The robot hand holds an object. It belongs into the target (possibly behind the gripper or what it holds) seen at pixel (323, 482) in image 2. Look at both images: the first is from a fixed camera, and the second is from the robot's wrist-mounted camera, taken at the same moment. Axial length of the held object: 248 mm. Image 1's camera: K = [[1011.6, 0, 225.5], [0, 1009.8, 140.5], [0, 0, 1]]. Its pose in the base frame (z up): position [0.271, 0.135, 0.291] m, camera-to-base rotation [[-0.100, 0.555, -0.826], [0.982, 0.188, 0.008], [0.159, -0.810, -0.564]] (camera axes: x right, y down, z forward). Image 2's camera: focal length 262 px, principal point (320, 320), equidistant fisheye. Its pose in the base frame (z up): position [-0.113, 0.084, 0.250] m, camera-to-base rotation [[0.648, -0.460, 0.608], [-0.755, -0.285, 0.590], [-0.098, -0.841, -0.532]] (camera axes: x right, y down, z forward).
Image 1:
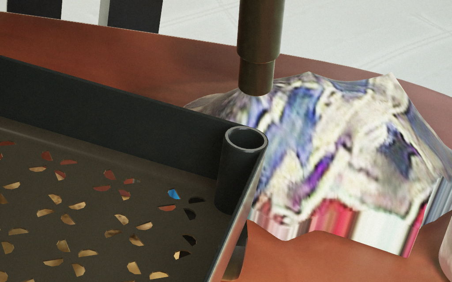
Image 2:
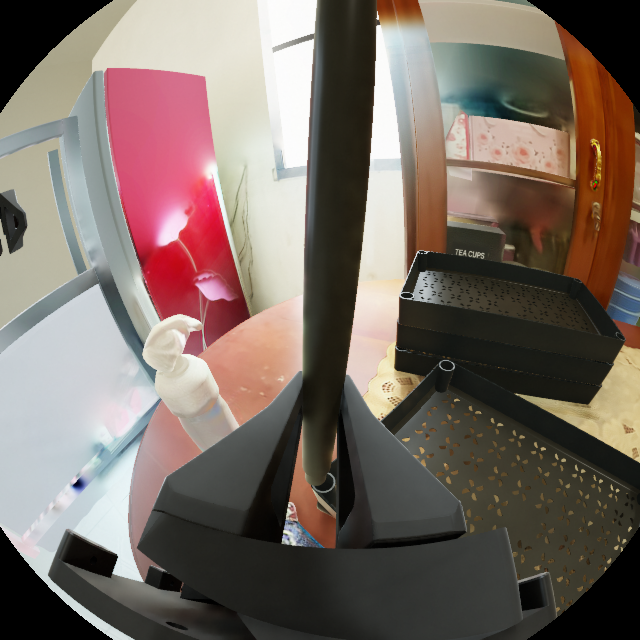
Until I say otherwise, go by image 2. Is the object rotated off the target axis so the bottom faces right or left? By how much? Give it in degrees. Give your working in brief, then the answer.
Bottom at (315, 477)
50 mm back along its center line: (318, 437)
If it were straight, that would be at (304, 438)
The difference has a component of 14.4 px right
At about 2.0 px/mm, that's 14.4 / 2.0 = 7.2 mm
Its upper end leans asin(7.2 / 50) = 8° that way, so its bottom points left
=> 8 degrees left

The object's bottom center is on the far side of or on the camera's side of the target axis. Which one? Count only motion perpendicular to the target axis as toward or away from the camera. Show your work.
Image 2: bottom at (315, 477), target at (323, 482)
Image 1: bottom at (255, 86), target at (246, 138)
Let g be the gap along the axis, d the offset away from image 2's camera, and s the offset to the right in image 2
s ≈ -4.2 mm
In image 2 it looks 4.6 mm out along the axis: 0.39 g + 0.92 d + 0.03 s = 4.6
In image 1 it looks 20.7 mm out along the axis: 0.83 g - 0.31 d - 0.46 s = 20.7
Solving: g = 21.2 mm, d = -3.8 mm
=> camera's side

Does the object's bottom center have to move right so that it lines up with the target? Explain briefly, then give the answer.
Bottom at (315, 477), target at (323, 482)
Gap along the axis ≈ 21.1 mm
Pushed straight in, it lands at (318, 488)
Its miss has a component of 5.9 px left
Scale that way ≈ 1.4 px/mm
Offset = 5.9 / 1.4 = 4.2 mm
=> yes

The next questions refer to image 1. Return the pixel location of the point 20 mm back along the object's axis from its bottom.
(258, 44)

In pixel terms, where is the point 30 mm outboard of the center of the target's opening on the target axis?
(259, 75)

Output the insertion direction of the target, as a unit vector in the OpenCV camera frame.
[-0.16, 0.81, 0.56]

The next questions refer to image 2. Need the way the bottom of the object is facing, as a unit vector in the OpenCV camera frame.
[-0.05, 0.85, 0.52]

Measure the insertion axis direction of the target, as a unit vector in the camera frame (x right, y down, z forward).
[0.10, 0.84, 0.53]

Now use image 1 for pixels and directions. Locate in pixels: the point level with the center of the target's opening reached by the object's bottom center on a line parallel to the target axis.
(245, 130)

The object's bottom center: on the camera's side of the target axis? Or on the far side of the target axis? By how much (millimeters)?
5.6 mm to the far side
